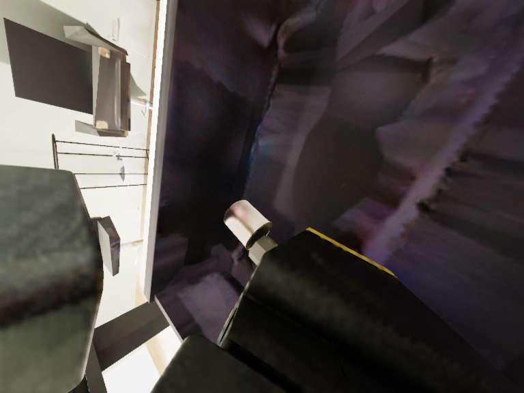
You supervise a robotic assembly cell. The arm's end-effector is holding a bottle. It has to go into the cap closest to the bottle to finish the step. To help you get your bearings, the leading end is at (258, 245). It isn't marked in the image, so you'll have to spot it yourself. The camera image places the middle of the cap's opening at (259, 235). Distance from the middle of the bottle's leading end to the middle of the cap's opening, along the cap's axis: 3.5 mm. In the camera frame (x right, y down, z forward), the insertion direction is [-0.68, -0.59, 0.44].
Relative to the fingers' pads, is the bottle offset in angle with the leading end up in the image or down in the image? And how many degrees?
Unclear from this view: probably between 10° up and 29° down. A closer look or another angle would help.

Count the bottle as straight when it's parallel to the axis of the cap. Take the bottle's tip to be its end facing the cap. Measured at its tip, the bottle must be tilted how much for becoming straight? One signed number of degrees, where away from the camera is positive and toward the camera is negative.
-5°

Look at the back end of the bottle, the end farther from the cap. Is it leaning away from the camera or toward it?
Toward it
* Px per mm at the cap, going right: 1.6
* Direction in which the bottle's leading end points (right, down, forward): [-0.68, -0.52, 0.51]
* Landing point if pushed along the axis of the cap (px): (254, 241)
